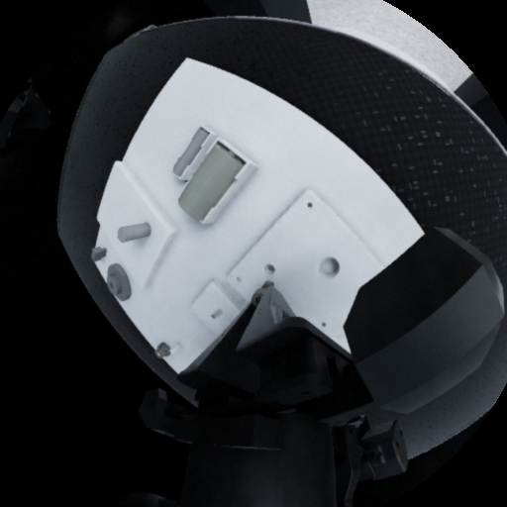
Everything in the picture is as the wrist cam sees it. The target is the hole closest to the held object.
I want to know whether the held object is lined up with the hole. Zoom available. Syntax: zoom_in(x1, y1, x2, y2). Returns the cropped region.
zoom_in(220, 230, 320, 330)
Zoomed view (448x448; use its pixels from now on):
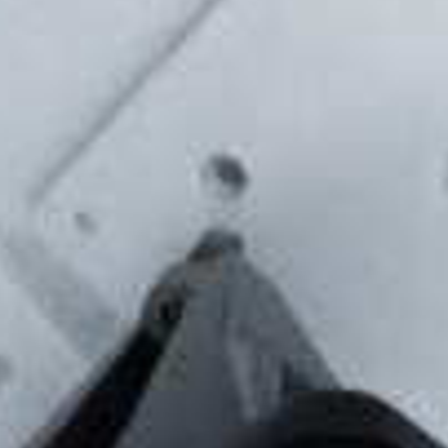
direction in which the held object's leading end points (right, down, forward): [0.29, -0.26, 0.92]
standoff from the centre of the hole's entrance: 9.5 mm
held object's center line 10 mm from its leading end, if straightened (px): [205, 267]
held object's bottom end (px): [221, 245]
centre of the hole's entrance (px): [222, 178]
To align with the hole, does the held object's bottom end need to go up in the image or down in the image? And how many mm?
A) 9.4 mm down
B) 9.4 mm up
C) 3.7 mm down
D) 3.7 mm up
B
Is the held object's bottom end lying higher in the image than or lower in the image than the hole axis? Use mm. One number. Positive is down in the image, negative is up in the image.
9.4
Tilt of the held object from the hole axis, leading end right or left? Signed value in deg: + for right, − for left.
-4
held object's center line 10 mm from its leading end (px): [208, 269]
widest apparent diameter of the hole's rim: 47 px
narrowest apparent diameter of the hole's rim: 43 px
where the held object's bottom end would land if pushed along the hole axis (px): [235, 227]
